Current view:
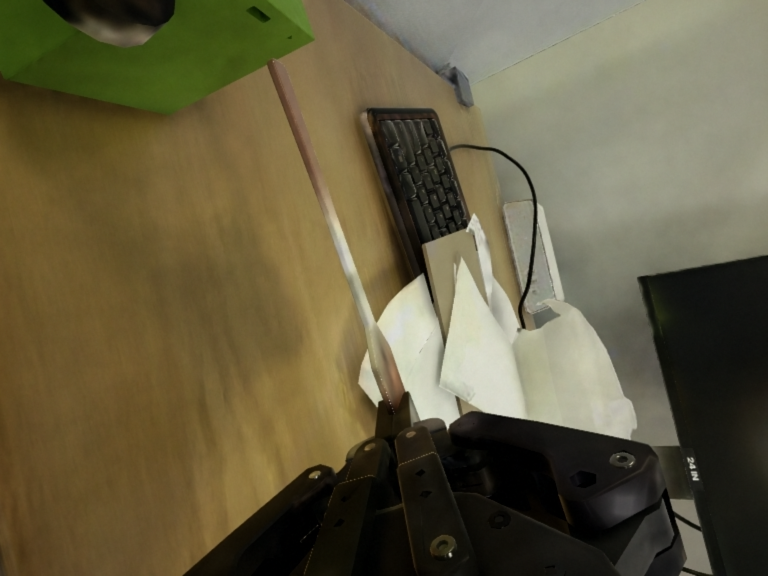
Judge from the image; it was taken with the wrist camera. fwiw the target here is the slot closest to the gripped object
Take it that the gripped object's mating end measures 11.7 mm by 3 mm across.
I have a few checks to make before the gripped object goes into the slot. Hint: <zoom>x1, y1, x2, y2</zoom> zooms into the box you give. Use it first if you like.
<zoom>200, 0, 390, 190</zoom>
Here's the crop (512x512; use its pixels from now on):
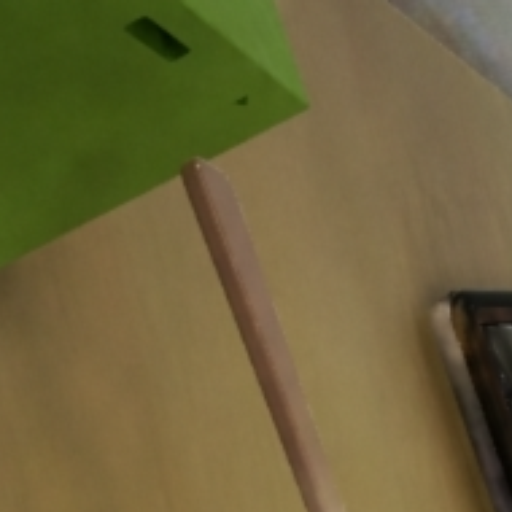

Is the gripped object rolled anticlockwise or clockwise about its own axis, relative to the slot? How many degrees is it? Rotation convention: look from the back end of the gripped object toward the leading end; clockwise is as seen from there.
clockwise, 1.5 degrees

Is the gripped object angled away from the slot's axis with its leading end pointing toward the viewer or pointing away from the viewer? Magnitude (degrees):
toward, 0.6 degrees

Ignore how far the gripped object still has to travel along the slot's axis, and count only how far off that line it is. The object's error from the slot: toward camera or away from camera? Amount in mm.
Away from camera, 3.3 mm.

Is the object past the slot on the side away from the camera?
Yes
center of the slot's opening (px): [158, 40]
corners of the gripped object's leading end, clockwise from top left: [174, 159], [193, 150], [229, 172], [210, 181]
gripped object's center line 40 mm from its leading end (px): [306, 455]
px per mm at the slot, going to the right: 7.7
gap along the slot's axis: 14.9 mm
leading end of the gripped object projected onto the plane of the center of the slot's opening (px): [161, 53]
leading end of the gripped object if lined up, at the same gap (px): [200, 155]
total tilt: 0.6 degrees
